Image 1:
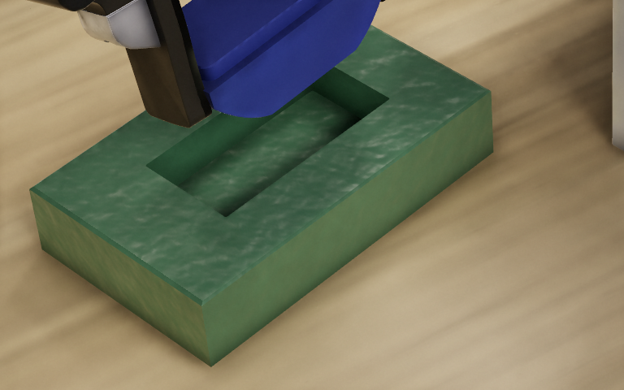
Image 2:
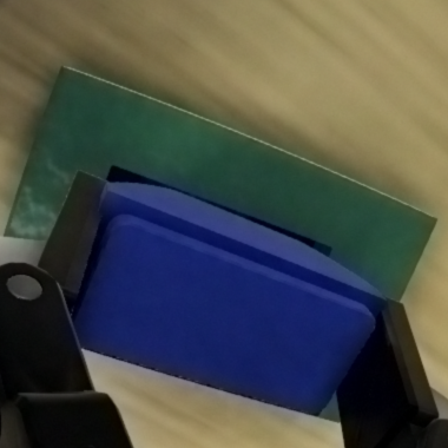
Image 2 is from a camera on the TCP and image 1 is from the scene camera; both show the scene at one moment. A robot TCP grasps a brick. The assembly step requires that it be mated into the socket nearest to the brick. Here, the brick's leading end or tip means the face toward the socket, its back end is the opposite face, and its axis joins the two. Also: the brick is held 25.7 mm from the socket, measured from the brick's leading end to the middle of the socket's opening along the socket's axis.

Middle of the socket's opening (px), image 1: [268, 131]
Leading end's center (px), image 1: [275, 60]
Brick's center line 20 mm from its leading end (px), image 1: [258, 4]
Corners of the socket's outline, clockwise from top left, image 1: [144, 165], [308, 51], [390, 98], [225, 217]
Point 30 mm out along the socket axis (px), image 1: [258, 49]
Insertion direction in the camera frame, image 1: [0.08, 0.74, 0.67]
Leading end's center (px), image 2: [209, 278]
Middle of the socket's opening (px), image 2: [204, 263]
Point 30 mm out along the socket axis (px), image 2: [218, 301]
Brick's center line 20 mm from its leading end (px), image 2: [226, 320]
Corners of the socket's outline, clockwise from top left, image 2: [111, 164], [333, 247], [286, 350], [71, 280]
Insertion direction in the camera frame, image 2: [-0.19, -0.32, 0.93]
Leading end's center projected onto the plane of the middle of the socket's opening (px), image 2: [198, 249]
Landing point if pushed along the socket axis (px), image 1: [283, 131]

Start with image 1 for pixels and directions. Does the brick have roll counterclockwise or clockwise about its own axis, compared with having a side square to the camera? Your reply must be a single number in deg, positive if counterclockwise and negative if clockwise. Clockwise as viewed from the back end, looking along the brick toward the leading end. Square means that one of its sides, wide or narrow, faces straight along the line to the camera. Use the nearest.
31

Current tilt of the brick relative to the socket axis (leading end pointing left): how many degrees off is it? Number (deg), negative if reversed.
-8

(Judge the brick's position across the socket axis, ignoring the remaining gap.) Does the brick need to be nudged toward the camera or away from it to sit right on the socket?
Away from it

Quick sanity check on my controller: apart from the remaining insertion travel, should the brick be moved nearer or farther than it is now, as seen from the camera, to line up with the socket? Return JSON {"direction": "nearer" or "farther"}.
{"direction": "farther"}

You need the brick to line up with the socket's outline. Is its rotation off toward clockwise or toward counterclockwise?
It's off toward clockwise.

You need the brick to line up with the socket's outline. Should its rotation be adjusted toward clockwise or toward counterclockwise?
It should be adjusted toward counterclockwise.

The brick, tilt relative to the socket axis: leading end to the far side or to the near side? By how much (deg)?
Near side, 1 deg
